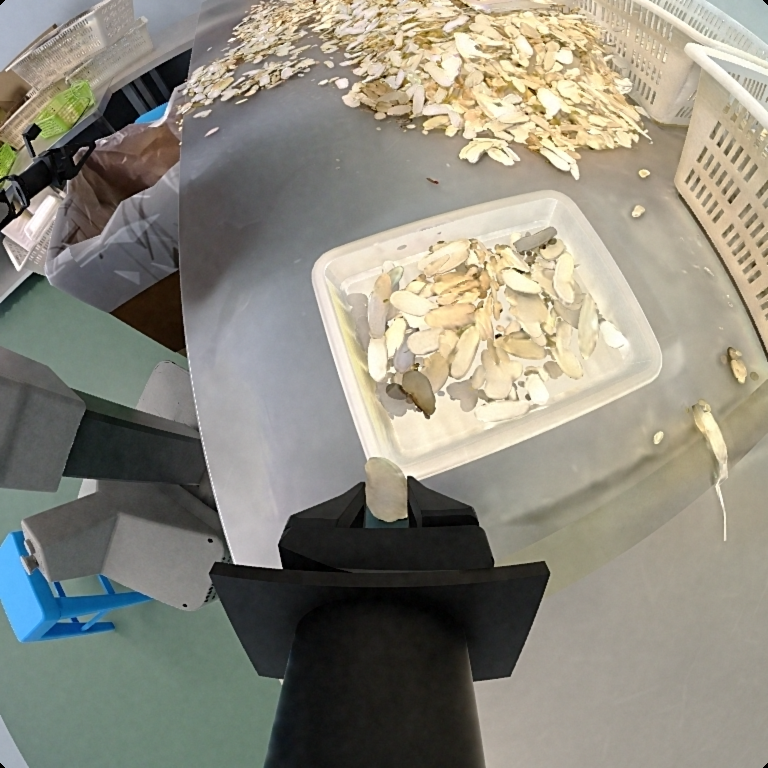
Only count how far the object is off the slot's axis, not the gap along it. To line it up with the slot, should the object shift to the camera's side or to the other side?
the other side
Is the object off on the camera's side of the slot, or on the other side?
the camera's side
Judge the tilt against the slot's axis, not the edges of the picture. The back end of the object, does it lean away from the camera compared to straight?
No
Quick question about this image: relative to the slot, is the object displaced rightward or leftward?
It's displaced leftward.
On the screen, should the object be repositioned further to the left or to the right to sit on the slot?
It should be repositioned further to the right.
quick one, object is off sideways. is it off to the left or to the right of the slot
to the left
